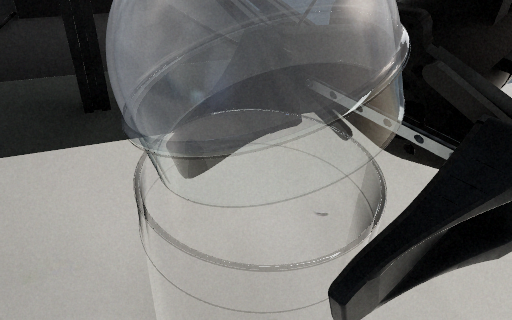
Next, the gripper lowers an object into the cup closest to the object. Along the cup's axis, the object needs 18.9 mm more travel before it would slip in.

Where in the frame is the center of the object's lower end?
[273, 119]
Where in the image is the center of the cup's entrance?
[260, 170]
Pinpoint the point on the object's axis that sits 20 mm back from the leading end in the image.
[256, 64]
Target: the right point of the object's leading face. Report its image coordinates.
[402, 92]
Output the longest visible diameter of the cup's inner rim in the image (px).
243
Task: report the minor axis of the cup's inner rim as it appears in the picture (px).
153
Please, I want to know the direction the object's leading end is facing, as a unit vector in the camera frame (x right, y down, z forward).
[0.28, 0.78, 0.56]
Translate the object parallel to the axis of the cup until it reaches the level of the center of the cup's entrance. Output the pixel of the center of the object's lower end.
[269, 165]
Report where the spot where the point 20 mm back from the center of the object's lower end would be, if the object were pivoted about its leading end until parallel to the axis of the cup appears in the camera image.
[277, 62]
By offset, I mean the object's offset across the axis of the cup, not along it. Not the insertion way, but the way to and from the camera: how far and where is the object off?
3.0 mm too far from the camera
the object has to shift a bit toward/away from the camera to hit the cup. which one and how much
toward, 3.0 mm
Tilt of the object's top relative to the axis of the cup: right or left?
left
